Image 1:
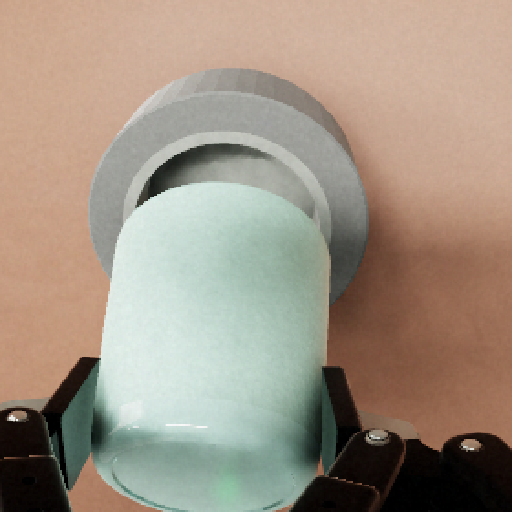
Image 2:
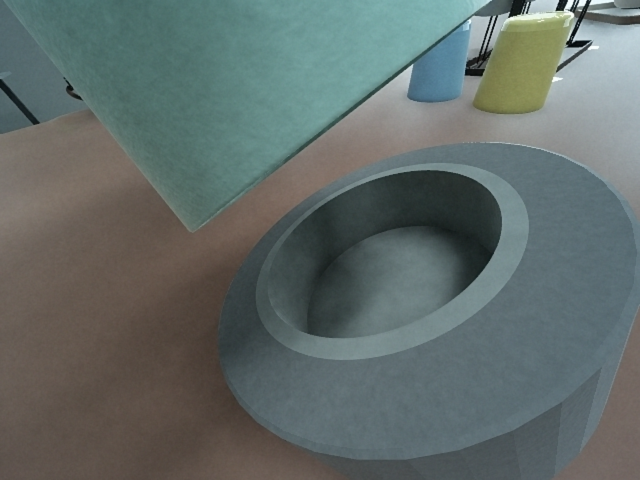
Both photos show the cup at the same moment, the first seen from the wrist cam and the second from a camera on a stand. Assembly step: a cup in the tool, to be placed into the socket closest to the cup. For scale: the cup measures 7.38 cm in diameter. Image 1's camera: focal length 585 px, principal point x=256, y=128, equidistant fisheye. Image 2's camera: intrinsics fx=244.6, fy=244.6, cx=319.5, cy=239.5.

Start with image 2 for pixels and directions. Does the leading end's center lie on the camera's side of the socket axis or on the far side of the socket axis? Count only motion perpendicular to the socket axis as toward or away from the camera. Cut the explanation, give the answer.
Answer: camera's side
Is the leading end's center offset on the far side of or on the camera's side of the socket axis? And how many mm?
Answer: 4 mm to the camera's side
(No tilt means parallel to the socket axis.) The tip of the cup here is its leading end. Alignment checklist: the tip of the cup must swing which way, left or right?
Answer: left
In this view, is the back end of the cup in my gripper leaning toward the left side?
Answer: Yes
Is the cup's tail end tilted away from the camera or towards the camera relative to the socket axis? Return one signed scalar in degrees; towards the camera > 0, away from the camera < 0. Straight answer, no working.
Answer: -11
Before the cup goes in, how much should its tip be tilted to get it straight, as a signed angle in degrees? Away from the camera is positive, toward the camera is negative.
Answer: +11°
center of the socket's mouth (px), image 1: x=225, y=231
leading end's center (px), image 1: x=222, y=267
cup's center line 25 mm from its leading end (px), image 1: x=217, y=323
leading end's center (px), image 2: x=318, y=136
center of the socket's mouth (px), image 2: x=362, y=233
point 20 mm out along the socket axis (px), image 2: x=337, y=181
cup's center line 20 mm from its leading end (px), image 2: x=265, y=56
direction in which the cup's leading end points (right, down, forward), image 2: [0.58, 0.75, 0.31]
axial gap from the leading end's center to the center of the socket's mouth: 34 mm
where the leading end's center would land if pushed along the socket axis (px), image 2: x=368, y=238
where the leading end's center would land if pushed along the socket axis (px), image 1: x=229, y=222
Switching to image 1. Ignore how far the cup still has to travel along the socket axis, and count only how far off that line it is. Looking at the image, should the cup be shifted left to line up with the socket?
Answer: Yes
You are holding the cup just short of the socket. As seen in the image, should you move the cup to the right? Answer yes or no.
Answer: No
